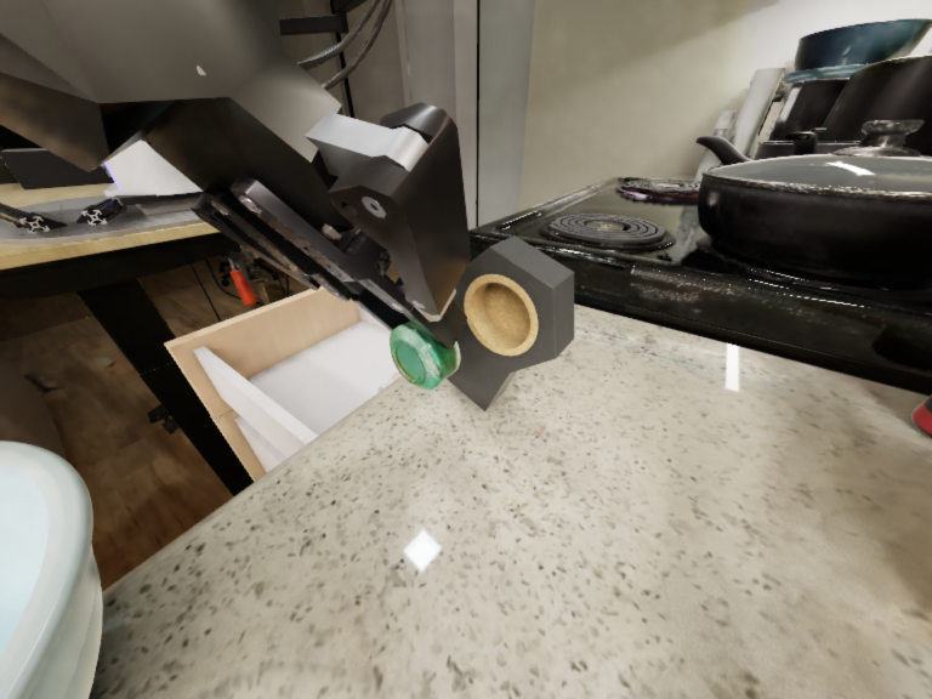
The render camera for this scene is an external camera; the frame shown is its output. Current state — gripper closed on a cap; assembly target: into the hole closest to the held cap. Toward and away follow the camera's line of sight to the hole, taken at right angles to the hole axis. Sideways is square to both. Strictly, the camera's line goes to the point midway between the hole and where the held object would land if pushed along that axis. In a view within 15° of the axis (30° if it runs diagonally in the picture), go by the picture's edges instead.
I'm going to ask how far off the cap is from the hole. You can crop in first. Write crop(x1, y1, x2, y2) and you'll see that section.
crop(380, 190, 600, 410)
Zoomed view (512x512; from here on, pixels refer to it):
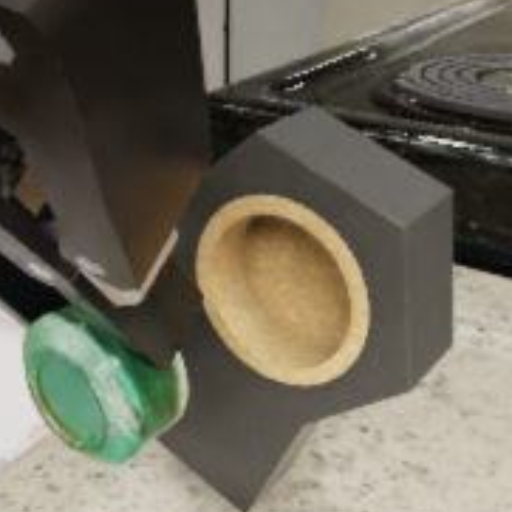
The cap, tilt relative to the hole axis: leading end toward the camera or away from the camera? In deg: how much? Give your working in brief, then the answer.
If it were straight, the cap would be seen about 54° from end-on
It's seen about 55° from end-on
Its rear end leans 55 - 54 = 1° away from the camera, so its leading end points toward the camera
Answer: 1 degree toward
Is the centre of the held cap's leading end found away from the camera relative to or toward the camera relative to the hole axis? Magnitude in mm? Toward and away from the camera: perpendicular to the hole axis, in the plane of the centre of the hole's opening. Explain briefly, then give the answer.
Leading end at (131, 360), hole at (276, 295)
Gap along the axis ≈ 26.6 mm
Pushed straight in, it lands at (195, 317)
Its miss has a component of 78.9 px away from the camera
Scale that way ≈ 2.69 px/mm
Offset = 78.9 / 2.69 = 29.3 mm
Answer: 29.3 mm away
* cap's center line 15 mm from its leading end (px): (89, 387)
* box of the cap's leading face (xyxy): [78, 288, 189, 426]
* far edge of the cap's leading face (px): (98, 384)
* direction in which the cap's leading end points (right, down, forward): [0.63, -0.45, 0.64]
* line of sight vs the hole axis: 42 degrees
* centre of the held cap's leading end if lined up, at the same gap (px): (212, 341)
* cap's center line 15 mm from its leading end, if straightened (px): (90, 387)
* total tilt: 1 degree
